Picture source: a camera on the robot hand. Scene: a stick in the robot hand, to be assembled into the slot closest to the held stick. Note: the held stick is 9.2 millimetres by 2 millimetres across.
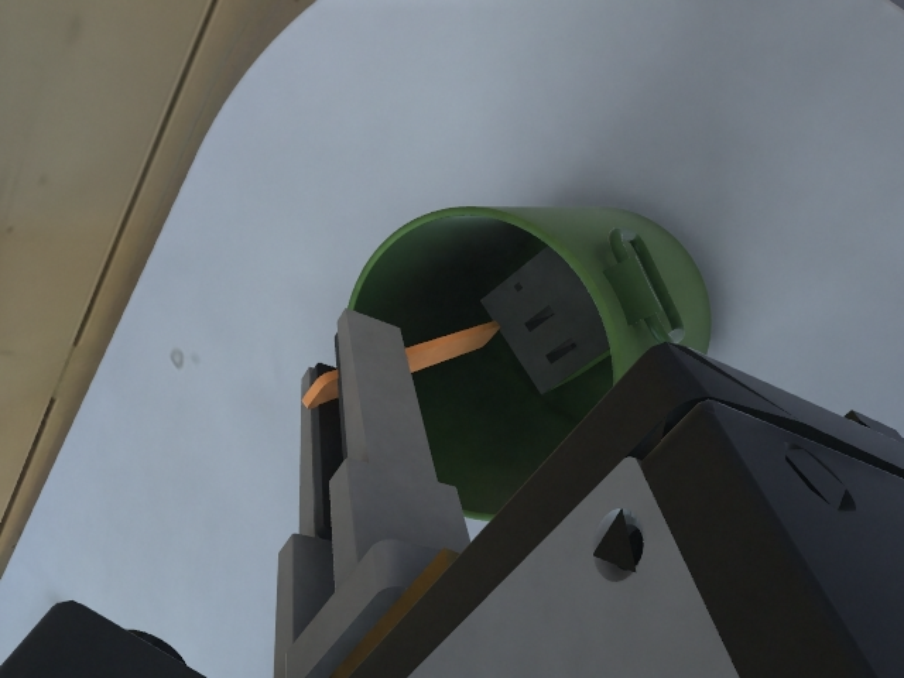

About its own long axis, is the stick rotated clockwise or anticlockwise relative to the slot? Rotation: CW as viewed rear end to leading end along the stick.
Anticlockwise
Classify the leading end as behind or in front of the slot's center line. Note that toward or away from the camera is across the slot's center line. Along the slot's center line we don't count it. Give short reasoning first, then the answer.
Leading end at x=490, y=333, slot at x=539, y=318
Gap along the axis ≈ 25.1 mm
Pushed straight in, it lands at x=528, y=321
Its miss has a component of 10.9 px away from the viewer
Scale that way ≈ 2.91 px/mm
Offset = 10.9 / 2.91 = 3.7 mm
Answer: Behind
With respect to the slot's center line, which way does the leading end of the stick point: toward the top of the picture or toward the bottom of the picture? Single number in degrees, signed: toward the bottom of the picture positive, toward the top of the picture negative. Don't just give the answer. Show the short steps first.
Leading end at x=490, y=333
50 mm back along its center line: x=384, y=368
If it were straight, that would be at x=386, y=366
The difference has a component of 2.2 px toward the bottom of the picture
At about 4.41 px/mm, that's 2.2 / 4.41 = 0.5 mm
Its rear end leans asin(0.5 / 50) = 1° that way, so its leading end points toward the top of the picture
Answer: -1
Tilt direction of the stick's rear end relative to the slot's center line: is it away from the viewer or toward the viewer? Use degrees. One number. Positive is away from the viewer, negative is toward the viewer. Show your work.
If it were straight, the stick would be seen about 30° from end-on
It's seen about 31° from end-on
Its rear end leans 31 - 30 = 1° away from the viewer, so its leading end points toward the viewer
Answer: 1
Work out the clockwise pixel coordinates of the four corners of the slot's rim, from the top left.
x=524, y=323, x=548, y=304, x=554, y=313, x=529, y=332
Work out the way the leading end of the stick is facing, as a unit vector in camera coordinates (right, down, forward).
[0.53, -0.17, 0.83]
